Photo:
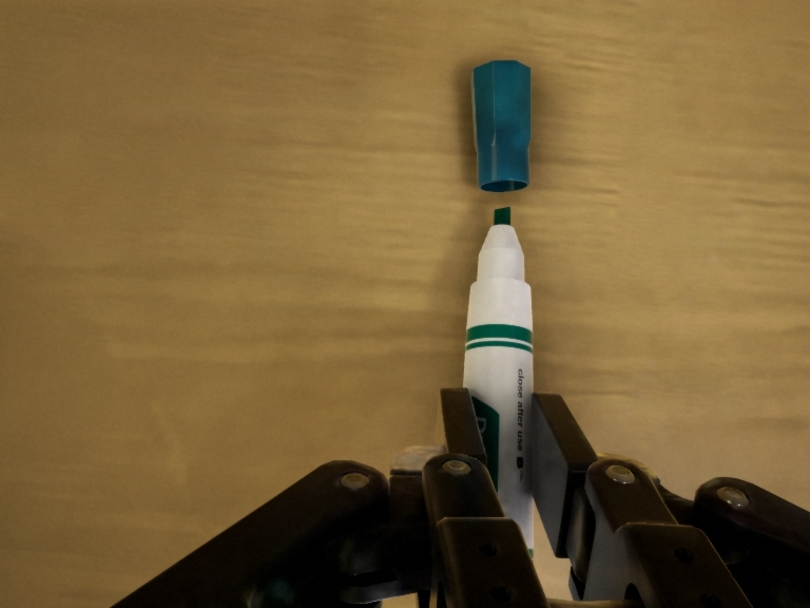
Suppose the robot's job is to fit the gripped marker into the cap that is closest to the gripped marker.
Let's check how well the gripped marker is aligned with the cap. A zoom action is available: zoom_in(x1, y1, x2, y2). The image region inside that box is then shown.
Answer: zoom_in(430, 130, 600, 300)
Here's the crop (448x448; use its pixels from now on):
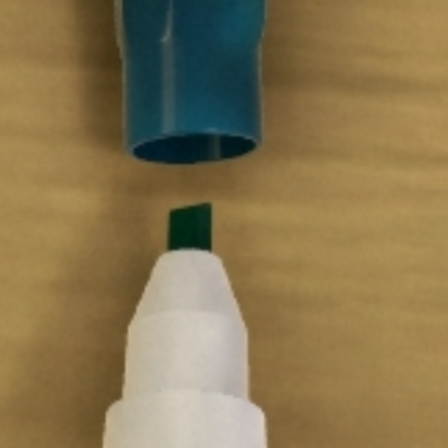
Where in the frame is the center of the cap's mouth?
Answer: (193, 148)
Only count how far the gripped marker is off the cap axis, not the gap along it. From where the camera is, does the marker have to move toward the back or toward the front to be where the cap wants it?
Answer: back
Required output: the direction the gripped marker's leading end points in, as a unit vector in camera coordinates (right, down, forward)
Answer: [0.07, -0.95, 0.31]
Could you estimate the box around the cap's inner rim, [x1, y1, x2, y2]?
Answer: [132, 133, 255, 163]
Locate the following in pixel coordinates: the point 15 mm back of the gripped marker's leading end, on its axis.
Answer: (191, 332)
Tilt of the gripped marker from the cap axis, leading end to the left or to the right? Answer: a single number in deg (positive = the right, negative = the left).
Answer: 3
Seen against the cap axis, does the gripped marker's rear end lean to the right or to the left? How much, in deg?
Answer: Left, 3°
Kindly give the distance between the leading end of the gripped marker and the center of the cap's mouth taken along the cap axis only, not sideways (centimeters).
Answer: 0.59 cm
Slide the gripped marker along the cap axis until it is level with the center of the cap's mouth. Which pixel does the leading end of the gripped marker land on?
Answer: (192, 143)
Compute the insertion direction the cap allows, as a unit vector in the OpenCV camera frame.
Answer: [-0.02, -1.00, 0.07]
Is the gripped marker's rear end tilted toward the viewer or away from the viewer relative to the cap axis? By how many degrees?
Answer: Toward, 14°
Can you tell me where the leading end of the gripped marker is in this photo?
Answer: (194, 198)
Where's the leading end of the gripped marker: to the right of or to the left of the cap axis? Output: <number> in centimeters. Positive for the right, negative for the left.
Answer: -0.01
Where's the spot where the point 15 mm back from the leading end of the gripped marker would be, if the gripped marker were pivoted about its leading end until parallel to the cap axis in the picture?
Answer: (198, 341)
